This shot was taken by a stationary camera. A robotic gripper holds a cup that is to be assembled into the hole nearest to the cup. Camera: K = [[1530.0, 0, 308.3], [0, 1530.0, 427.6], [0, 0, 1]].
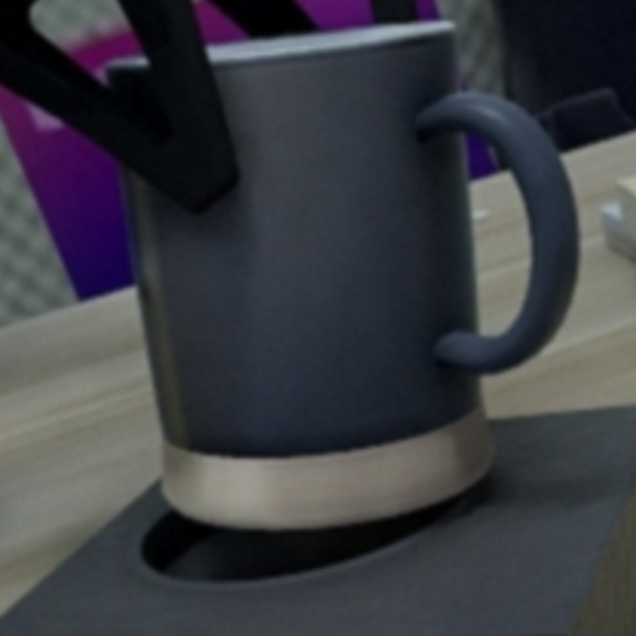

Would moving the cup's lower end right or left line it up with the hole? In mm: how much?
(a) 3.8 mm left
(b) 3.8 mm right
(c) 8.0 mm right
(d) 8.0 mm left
d
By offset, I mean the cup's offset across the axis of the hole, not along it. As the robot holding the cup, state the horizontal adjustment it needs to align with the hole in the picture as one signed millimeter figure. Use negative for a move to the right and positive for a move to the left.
+8.0 mm
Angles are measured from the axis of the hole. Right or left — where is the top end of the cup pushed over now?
It is pushed over to the right.
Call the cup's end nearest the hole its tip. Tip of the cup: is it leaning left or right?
Left.
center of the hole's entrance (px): (303, 509)
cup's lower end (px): (328, 476)
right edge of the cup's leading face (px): (489, 454)
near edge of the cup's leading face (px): (344, 530)
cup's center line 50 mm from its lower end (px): (303, 279)
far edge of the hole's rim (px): (292, 458)
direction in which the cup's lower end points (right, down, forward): [0.12, 0.95, 0.27]
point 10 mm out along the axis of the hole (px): (294, 472)
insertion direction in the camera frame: [0.23, 0.93, 0.29]
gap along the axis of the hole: 6.6 mm
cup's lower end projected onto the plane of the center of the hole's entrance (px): (334, 501)
